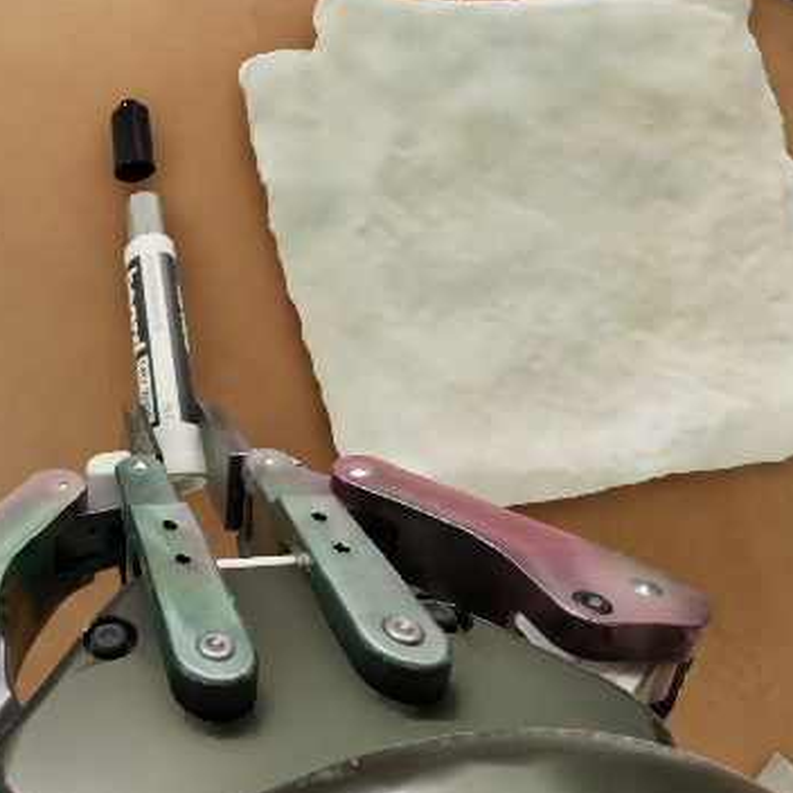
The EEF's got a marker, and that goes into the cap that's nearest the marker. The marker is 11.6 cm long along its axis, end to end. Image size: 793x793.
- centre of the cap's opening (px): [134, 171]
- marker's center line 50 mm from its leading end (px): [155, 304]
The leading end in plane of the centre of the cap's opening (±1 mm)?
no
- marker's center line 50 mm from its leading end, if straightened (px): [154, 326]
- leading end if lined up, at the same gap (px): [137, 204]
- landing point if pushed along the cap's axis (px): [139, 170]
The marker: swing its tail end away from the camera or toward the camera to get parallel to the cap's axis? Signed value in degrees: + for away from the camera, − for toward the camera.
20.7
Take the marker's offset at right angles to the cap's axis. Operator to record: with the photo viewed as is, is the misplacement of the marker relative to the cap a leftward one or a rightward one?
Rightward
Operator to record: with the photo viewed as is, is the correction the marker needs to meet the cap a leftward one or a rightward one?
Leftward
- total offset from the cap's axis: 2 mm
